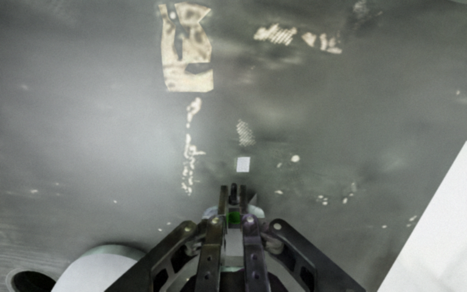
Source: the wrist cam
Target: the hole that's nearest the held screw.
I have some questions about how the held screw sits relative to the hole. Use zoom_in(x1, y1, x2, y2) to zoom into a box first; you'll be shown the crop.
zoom_in(180, 160, 280, 260)
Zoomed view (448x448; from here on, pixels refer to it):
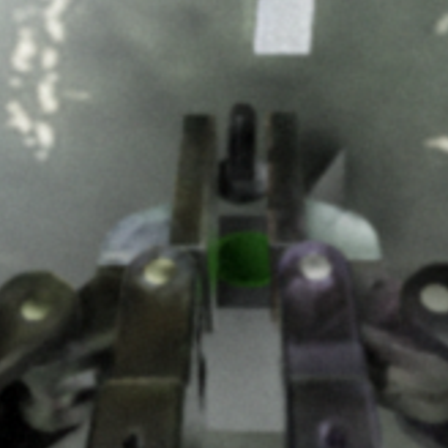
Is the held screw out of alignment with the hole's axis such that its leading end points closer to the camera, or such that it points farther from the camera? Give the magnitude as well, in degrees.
3.7° farther
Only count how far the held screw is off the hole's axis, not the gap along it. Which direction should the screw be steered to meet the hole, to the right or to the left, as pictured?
It should be steered to the right.
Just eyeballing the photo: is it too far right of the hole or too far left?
It's too far left.
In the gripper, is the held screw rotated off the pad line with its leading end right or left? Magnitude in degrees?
2.8° left
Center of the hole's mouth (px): (248, 258)
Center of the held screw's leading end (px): (240, 193)
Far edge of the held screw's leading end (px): (240, 175)
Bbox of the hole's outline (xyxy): [214, 235, 281, 282]
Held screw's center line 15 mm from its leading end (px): (241, 135)
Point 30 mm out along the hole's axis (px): (247, 140)
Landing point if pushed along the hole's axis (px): (240, 251)
